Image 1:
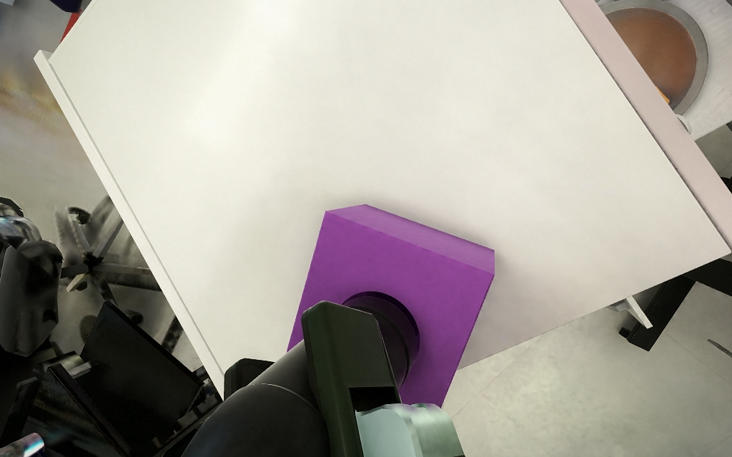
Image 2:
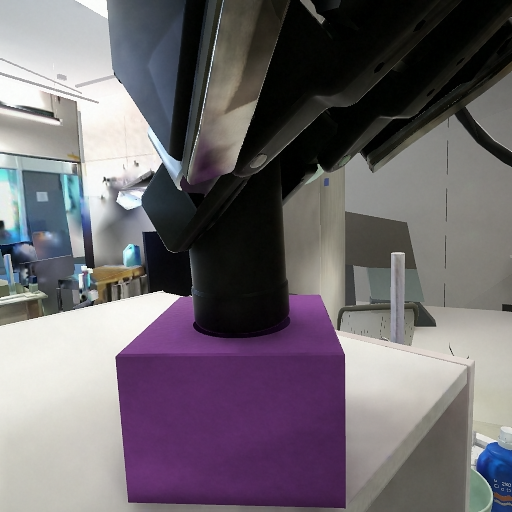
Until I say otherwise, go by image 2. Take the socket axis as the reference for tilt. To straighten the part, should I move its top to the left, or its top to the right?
Top to the right
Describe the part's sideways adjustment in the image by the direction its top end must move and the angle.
Right, 2°
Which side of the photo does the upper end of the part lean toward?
The left.
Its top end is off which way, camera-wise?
Toward the camera.
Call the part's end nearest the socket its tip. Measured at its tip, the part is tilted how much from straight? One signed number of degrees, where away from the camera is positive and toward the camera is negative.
+3°
